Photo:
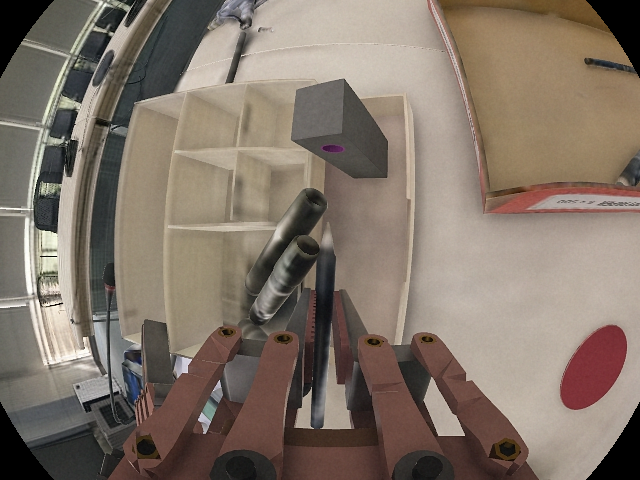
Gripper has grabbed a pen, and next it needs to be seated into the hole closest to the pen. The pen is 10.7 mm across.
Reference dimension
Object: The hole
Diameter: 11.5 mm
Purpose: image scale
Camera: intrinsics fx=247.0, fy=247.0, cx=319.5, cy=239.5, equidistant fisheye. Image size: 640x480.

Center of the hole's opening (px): (332, 148)
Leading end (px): (328, 221)
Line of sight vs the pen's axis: 89°
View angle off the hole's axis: 70°
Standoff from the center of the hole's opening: 40.2 mm
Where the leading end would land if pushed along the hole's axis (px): (332, 150)
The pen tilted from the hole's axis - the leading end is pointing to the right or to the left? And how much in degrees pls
1° left
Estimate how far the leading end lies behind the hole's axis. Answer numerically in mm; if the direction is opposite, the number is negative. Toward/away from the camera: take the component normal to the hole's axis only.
2.8
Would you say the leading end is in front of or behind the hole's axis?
Behind
